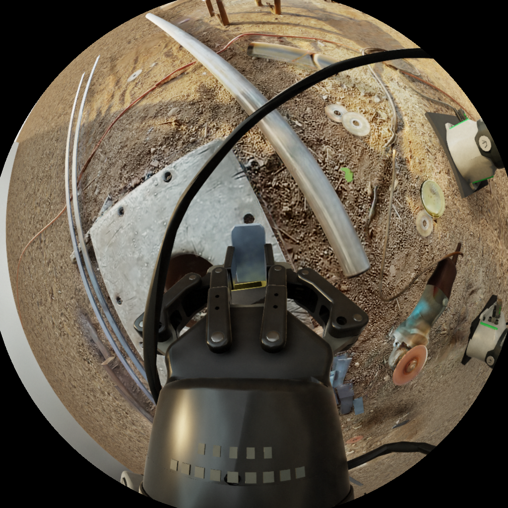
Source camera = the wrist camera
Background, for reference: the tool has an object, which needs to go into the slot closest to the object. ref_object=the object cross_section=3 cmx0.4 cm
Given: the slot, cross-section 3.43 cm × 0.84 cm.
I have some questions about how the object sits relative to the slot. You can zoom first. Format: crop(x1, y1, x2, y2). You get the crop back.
crop(190, 200, 310, 320)
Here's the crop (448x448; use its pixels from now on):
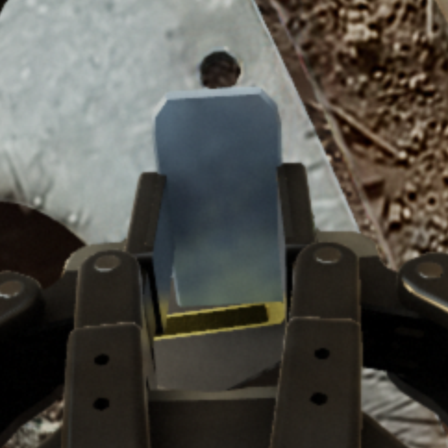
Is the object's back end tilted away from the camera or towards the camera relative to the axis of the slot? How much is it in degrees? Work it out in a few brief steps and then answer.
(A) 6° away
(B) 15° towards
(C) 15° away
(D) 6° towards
Leading end at (231, 299)
50 mm back along its center line: (217, 143)
If it were straight, that would be at (194, 136)
The difference has a component of 9.1 px towards the camera
At about 1.72 px/mm, that's 9.1 / 1.72 = 5.3 mm
Its back end leans asin(5.3 / 50) = 6° that way, so its leading end points away from the camera
Final answer: D
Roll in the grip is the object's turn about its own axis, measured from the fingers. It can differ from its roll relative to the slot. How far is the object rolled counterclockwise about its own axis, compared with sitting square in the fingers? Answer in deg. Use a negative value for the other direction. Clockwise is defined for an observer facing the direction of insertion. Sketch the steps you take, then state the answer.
Across its leading end, its midline runs from (177, 301) to (285, 296)
Square in the fingers, that would run from (177, 301) to (285, 296)
So it's rolled about 0°
Final answer: 0
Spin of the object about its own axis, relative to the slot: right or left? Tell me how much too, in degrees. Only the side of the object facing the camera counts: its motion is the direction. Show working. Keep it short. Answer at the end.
Across its leading end, its midline runs from (177, 301) to (285, 296)
Matched to the slot, that would run from (177, 302) to (285, 296)
So it's rolled about 0°
Final answer: 0°
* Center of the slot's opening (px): (209, 320)
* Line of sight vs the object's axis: 47°
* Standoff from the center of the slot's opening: 5.7 mm
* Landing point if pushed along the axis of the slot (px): (234, 314)
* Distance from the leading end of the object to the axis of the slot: 7.4 mm
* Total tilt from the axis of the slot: 8°
